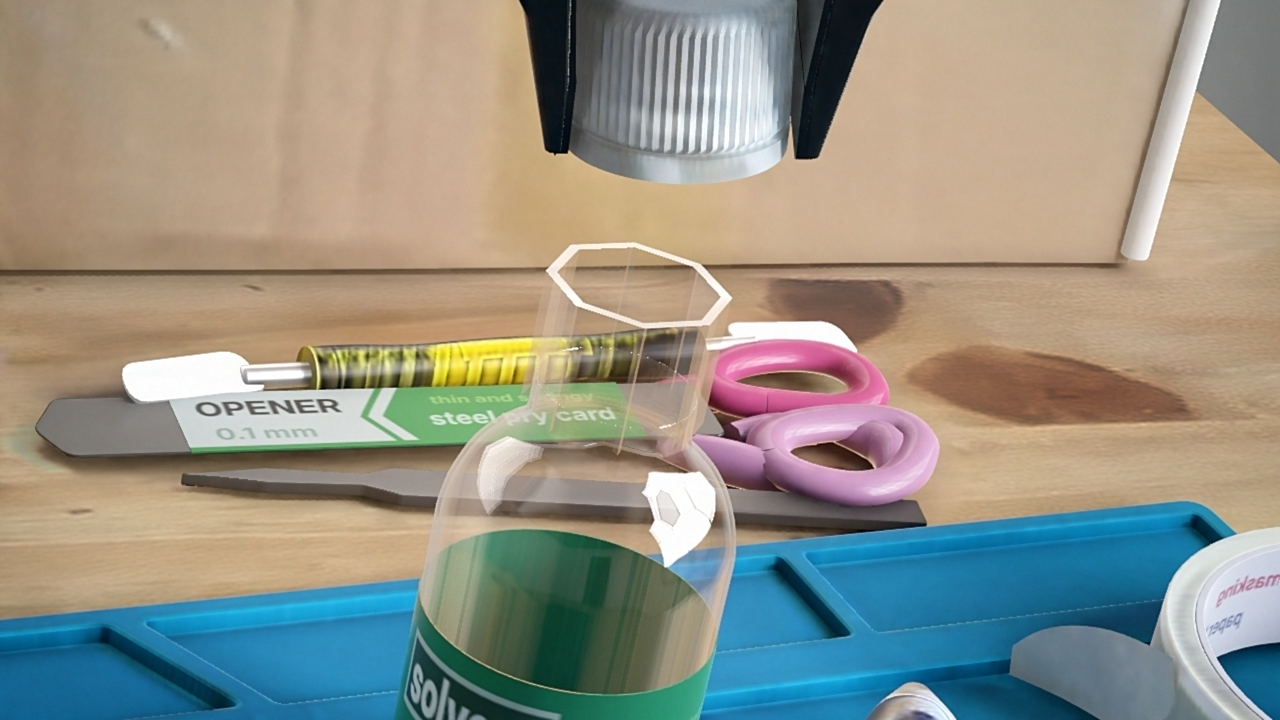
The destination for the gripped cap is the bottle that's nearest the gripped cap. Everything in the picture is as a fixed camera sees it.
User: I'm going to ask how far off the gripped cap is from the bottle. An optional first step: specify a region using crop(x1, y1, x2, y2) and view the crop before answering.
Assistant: crop(470, 0, 1040, 570)
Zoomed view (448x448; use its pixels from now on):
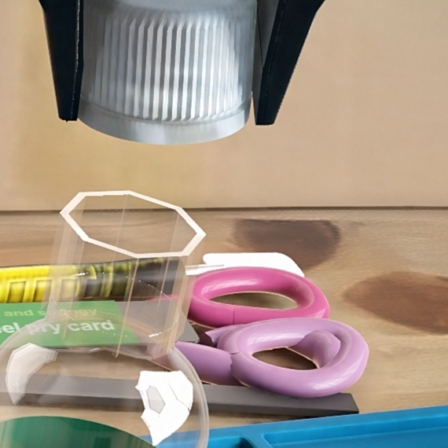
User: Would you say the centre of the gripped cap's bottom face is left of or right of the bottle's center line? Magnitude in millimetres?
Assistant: right, 0.5 mm
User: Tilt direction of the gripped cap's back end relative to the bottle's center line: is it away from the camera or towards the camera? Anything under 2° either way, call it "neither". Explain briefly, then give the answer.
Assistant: Bottom at x=160, y=108
20 mm back along its center line: x=166, y=3
If it were straight, that would be at x=183, y=5
The difference has a component of 0.2 px away from the camera
At about 2.09 px/mm, that's 0.2 / 2.09 = 0.1 mm
Its back end leans asin(0.1 / 20) = 0° that way
=> neither
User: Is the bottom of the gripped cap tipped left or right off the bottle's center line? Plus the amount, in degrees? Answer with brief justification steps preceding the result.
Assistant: Bottom at x=160, y=108
20 mm back along its center line: x=166, y=3
If it were straight, that would be at x=183, y=5
The difference has a component of 16.3 px left
At about 5.73 px/mm, that's 16.3 / 5.73 = 2.8 mm
Its back end leans asin(2.8 / 20) = 8° that way, so its bottom points right
=> right, 8°
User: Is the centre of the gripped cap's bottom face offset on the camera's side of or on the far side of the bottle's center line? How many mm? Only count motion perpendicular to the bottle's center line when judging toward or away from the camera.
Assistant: far side, 5.1 mm
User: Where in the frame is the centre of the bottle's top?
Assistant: x=132, y=223
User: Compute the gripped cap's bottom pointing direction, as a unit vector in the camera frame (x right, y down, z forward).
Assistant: [-0.05, 0.89, 0.45]
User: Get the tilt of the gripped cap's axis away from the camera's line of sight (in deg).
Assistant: 67°
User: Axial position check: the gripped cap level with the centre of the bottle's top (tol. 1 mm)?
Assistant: no
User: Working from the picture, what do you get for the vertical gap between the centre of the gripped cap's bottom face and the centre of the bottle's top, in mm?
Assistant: 20.8 mm
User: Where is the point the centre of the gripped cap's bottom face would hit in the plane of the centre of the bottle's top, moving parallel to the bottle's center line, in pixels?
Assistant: x=138, y=212
